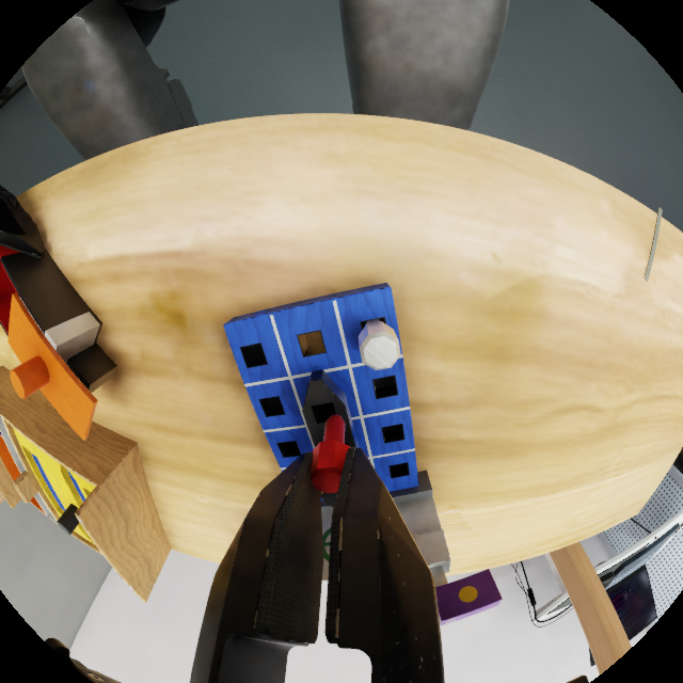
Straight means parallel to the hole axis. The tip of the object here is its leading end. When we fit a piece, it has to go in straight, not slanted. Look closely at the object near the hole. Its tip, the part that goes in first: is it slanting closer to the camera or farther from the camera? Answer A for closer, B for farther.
A

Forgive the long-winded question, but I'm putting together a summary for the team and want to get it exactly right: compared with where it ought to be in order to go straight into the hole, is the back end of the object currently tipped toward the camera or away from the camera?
Away

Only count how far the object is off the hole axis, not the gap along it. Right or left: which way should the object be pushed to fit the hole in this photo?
It should be pushed to the left.

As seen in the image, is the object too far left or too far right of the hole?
Too far right

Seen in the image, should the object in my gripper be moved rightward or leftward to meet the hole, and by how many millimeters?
Leftward, 3.9 mm
